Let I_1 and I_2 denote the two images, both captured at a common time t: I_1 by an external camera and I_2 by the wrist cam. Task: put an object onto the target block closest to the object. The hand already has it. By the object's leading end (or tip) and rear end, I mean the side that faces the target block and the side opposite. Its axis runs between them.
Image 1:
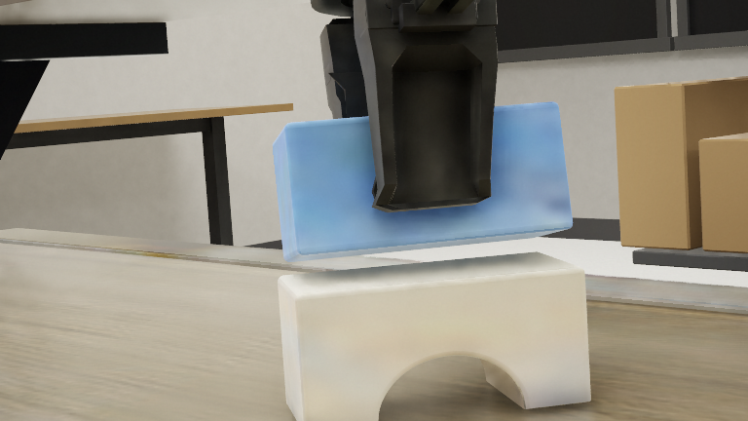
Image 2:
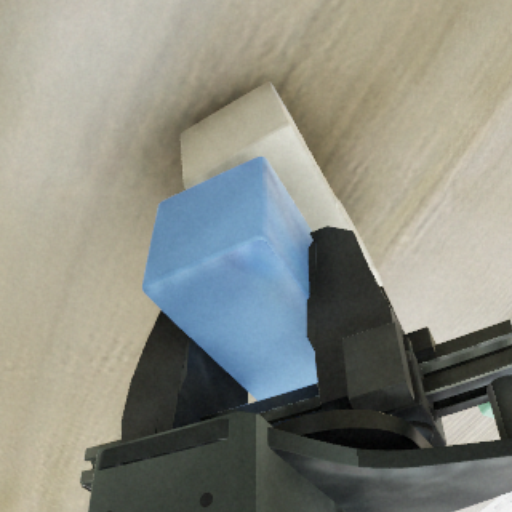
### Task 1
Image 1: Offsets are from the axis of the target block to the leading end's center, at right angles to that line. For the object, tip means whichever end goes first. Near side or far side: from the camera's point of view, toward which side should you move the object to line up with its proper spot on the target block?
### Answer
Near side

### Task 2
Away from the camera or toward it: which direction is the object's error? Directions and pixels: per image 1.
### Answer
Away from the camera.

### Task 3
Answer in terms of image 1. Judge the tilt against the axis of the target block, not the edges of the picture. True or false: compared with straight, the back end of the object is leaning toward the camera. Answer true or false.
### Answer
false

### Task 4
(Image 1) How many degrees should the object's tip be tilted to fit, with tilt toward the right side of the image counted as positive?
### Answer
-2.9°

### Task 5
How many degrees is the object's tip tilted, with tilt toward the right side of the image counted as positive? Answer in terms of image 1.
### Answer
2.9°
